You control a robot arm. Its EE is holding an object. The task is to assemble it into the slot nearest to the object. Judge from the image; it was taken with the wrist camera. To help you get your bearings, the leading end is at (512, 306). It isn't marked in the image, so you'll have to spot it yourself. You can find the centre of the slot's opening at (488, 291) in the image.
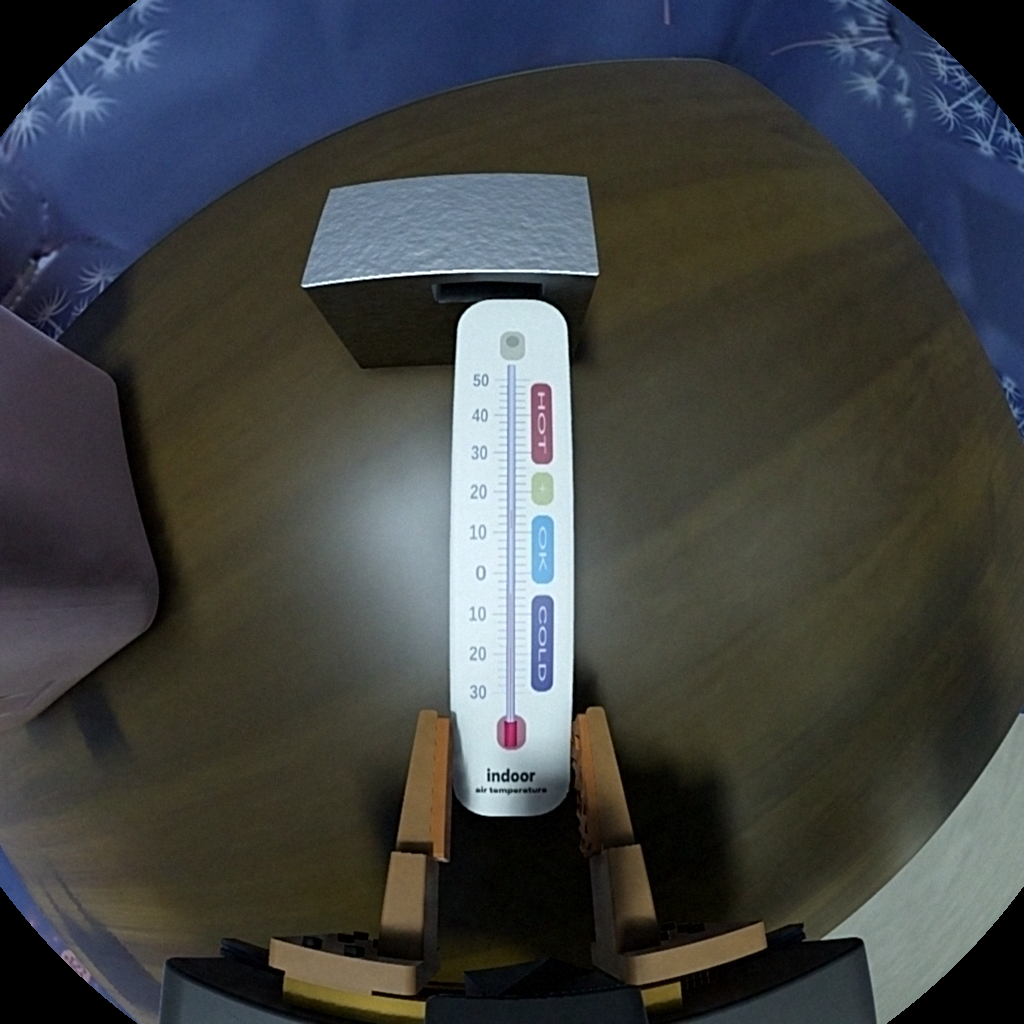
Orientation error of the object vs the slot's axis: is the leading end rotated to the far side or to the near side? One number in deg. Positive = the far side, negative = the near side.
0
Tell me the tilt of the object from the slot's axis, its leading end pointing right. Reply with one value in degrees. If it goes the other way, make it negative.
0
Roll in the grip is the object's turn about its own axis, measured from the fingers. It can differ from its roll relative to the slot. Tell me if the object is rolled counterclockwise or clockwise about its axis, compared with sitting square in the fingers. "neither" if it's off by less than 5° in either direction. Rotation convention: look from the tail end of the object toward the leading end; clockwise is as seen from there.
neither
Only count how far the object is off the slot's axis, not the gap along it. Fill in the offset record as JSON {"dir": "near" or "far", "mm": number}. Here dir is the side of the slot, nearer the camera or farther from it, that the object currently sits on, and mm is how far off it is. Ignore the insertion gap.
{"dir": "far", "mm": 3.5}
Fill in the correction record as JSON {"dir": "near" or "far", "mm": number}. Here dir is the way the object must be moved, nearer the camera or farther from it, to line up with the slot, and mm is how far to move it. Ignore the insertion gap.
{"dir": "near", "mm": 3.5}
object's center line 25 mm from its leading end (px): (512, 381)
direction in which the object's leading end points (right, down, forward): [0.00, -0.99, 0.12]
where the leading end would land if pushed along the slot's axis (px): (512, 298)
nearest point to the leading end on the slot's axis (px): (487, 299)
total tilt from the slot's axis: 0°
